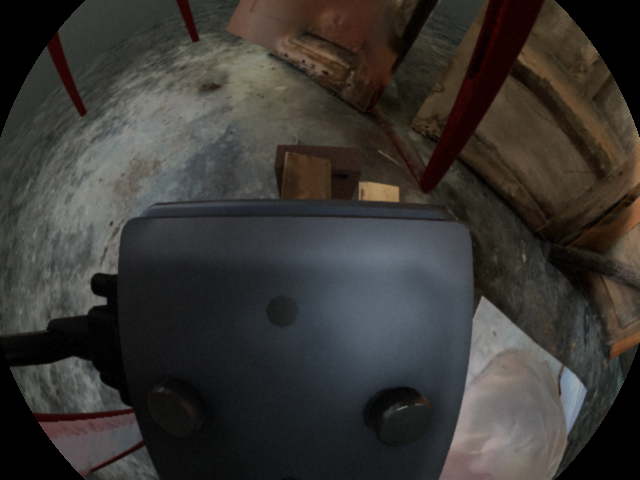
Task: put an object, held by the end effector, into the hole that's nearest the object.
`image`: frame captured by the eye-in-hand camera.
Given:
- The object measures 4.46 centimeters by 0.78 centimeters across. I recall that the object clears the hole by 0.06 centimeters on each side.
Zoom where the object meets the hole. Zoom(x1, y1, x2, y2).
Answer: zoom(220, 90, 360, 230)
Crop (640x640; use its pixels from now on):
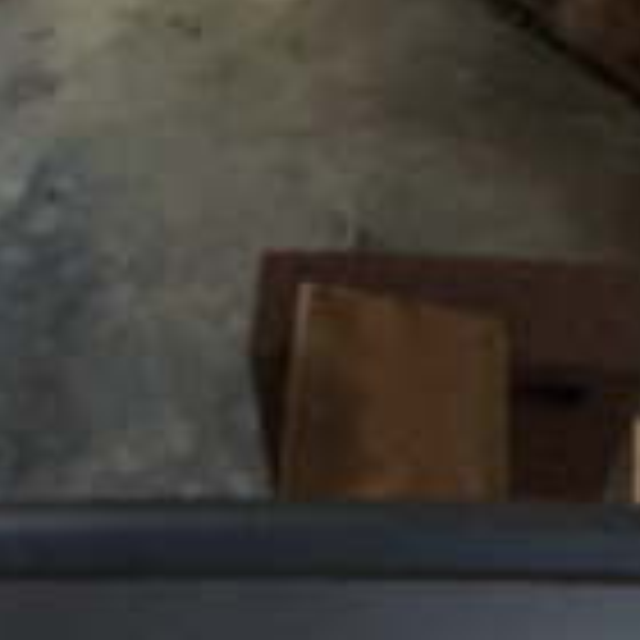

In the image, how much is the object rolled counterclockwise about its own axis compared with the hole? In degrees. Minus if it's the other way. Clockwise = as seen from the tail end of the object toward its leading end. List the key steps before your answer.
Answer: Across its leading end, its midline runs from [298, 293] to [506, 326]
Matched to the hole, that would run from [297, 306] to [511, 313]
So it's rolled about 12° clockwise
Final answer: -12

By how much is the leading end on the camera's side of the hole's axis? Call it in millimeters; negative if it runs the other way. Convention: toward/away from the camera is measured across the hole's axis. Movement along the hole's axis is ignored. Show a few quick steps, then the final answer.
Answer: Leading end at [404, 308], hole at [487, 392]
Gap along the axis ≈ 1.6 mm
Pushed straight in, it lands at [404, 303]
Its miss has a component of 88.0 px closer to the camera
Scale that way ≈ 2.77 px/mm
Offset = 88.0 / 2.77 = 31.8 mm
Final answer: 31.8
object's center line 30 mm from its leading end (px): [399, 428]
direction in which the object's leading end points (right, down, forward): [0.01, -0.95, 0.31]
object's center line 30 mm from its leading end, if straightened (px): [399, 424]
